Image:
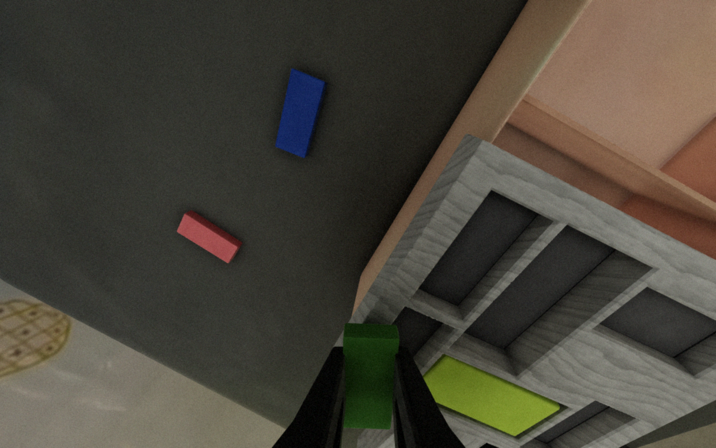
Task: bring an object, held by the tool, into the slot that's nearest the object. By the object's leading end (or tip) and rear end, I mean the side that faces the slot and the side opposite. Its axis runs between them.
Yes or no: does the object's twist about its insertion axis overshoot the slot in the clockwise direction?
No
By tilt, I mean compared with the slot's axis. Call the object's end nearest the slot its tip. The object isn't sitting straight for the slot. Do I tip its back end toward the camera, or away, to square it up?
Away
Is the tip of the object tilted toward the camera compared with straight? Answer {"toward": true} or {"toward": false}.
{"toward": false}
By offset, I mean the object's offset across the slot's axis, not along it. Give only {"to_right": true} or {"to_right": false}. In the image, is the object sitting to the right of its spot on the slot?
{"to_right": false}
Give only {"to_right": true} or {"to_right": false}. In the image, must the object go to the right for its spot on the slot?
{"to_right": true}
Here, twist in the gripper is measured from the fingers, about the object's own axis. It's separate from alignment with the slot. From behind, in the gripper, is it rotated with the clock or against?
with
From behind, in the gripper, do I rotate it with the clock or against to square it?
against
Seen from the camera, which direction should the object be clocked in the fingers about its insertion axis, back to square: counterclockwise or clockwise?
counterclockwise
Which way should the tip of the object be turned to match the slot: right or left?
Right
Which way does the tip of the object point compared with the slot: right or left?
Left
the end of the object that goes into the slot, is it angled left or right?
left
